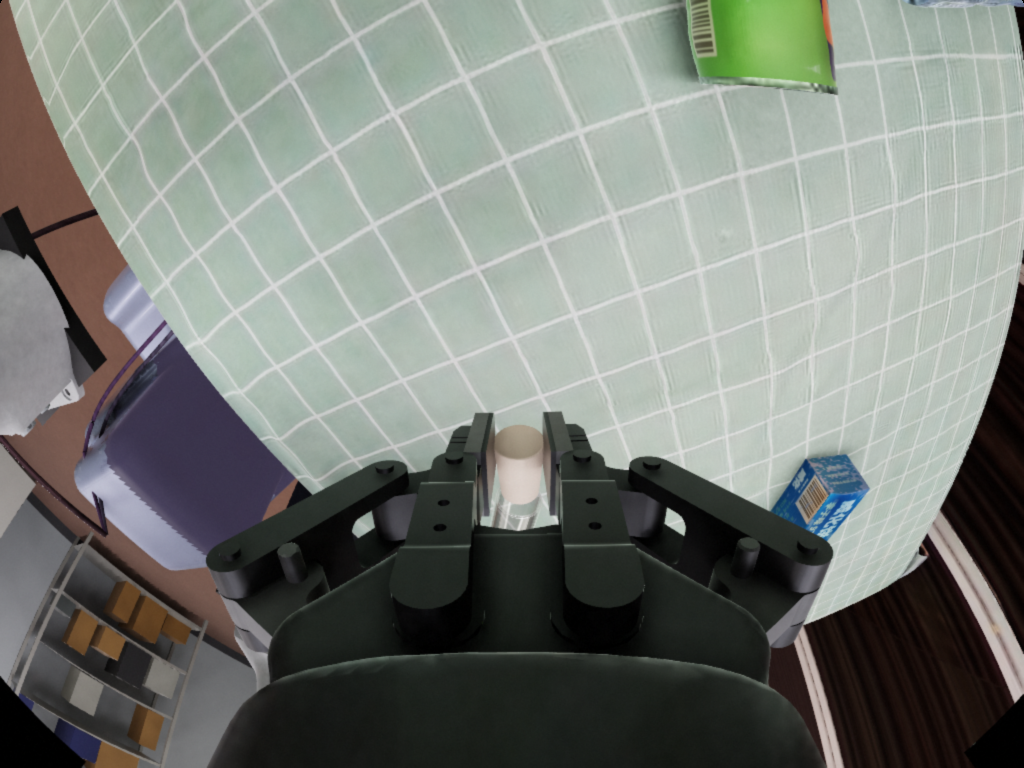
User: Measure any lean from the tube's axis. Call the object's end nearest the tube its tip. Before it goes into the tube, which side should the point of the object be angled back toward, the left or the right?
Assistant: It should be angled back toward the left.

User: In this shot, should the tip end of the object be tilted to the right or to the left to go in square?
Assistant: It should be tilted to the left.

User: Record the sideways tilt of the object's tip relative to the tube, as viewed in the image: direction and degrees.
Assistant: Right, 10°

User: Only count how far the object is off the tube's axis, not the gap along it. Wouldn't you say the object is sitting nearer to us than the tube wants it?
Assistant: No

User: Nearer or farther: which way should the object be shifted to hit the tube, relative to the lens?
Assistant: Nearer
